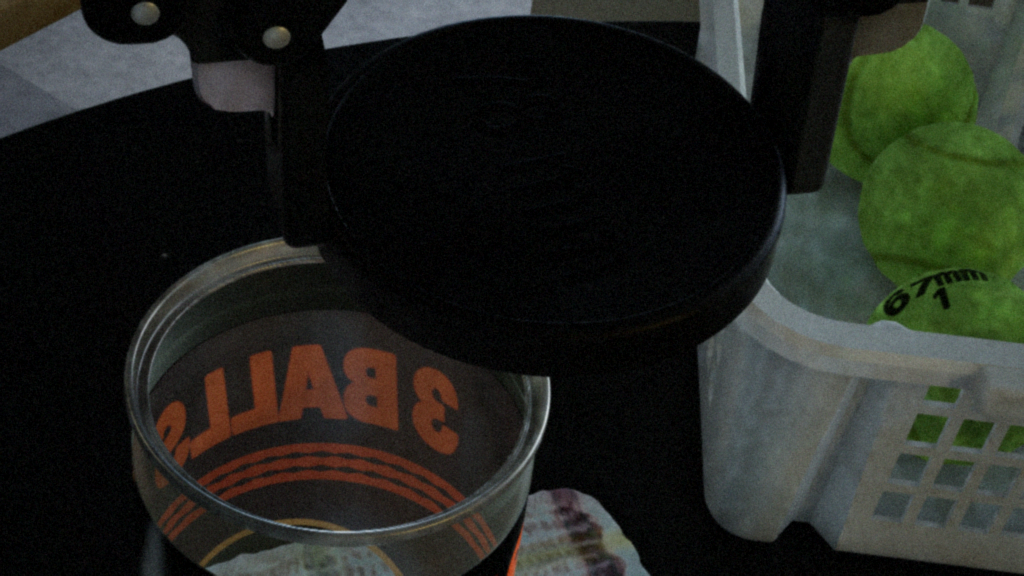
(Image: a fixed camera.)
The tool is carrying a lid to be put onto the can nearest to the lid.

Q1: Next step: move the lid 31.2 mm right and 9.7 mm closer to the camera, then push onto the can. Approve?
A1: No. That move goes the wrong way. Swing the lid's upper end 3° right and 4° farther from the camera, pivoting on its lower end. Shift the lid 31.2 mm left and 9.7 mm closer to the camera. Then slide it straight on.
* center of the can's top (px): (340, 371)
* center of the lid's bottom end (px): (544, 200)
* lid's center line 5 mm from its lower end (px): (546, 178)
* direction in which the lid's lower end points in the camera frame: [-0.06, 0.69, 0.72]

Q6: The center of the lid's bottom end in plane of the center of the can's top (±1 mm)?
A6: no
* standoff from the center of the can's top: 36.7 mm
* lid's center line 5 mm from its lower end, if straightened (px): (548, 177)
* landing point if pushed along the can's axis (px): (518, 355)
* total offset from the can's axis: 32.6 mm
